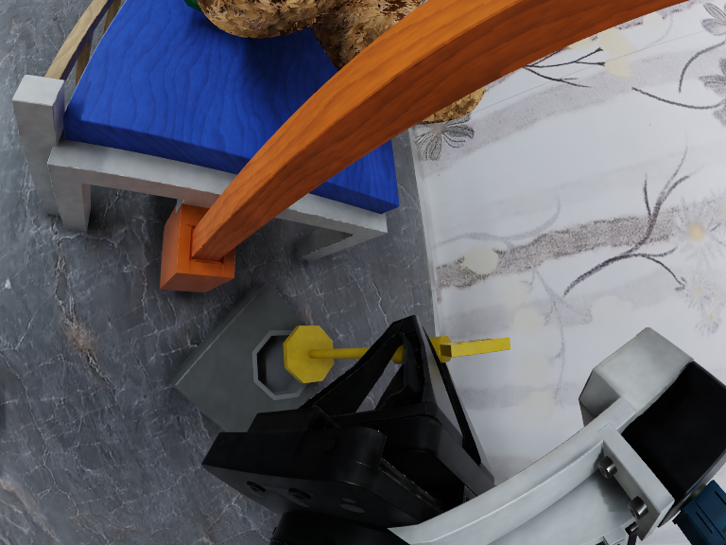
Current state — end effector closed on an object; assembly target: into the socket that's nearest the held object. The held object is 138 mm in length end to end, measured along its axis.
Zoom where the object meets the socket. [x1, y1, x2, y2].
[180, 190, 480, 490]
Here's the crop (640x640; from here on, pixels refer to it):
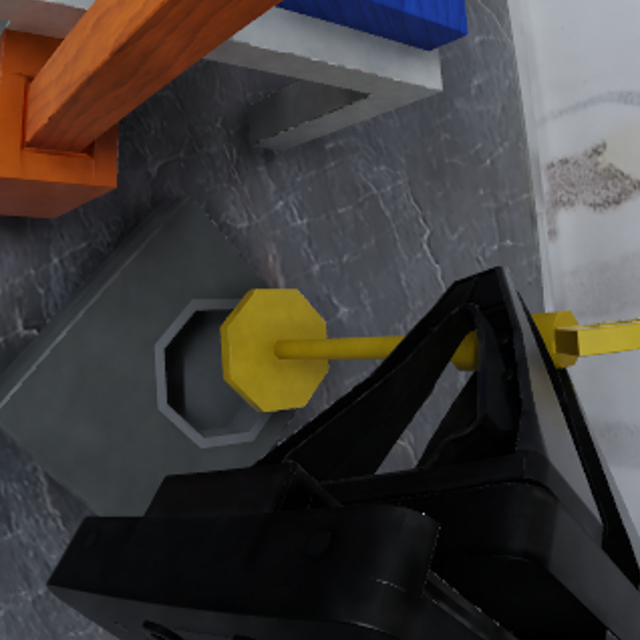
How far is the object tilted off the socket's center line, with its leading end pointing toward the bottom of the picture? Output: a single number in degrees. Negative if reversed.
0
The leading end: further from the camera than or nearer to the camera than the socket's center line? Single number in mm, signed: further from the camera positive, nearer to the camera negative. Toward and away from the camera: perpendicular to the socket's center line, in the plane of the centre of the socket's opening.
15.3
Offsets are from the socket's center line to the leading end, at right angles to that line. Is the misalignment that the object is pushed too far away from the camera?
Yes
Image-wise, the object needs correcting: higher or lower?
Lower
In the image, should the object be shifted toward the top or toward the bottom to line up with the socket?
Toward the bottom
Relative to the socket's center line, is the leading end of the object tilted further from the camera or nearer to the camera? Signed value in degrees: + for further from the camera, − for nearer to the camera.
-1
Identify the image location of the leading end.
[272, 349]
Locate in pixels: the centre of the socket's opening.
[222, 372]
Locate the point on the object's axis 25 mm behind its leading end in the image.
[321, 349]
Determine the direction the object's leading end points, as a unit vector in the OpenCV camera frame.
[-0.70, 0.19, 0.69]
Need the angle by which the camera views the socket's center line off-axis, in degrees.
30
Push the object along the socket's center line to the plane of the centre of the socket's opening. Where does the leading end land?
[264, 349]
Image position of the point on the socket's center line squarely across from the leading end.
[230, 373]
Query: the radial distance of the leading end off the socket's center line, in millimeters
17.3
